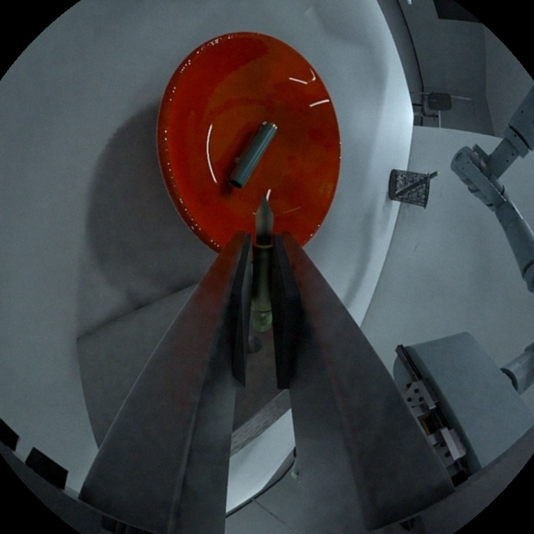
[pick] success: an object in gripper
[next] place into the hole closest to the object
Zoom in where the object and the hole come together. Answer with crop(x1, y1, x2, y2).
crop(200, 240, 360, 400)
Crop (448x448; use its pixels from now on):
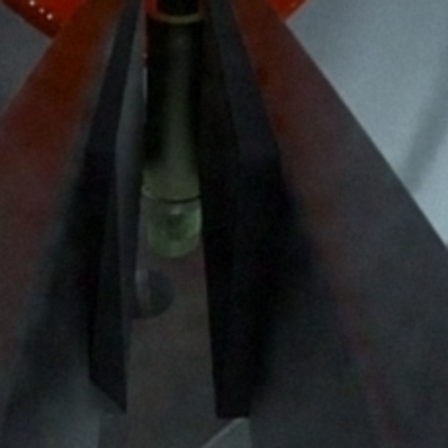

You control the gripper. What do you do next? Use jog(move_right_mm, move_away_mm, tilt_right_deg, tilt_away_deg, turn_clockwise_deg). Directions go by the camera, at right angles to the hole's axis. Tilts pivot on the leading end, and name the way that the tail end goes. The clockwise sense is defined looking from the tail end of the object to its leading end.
jog(-6.4, -4.2, -4, 0, 0)

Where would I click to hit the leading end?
(173, 241)

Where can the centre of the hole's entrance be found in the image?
(141, 294)

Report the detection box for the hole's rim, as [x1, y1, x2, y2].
[106, 270, 175, 319]

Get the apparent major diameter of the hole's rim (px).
69 px

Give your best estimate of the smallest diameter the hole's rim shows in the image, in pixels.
49 px

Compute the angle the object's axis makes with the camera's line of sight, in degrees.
49°

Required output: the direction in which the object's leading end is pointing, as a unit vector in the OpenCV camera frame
[-0.03, 0.90, 0.44]

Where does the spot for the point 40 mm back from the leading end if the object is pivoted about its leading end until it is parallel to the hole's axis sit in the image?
(157, 20)

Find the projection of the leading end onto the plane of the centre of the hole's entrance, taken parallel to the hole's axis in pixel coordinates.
(175, 273)
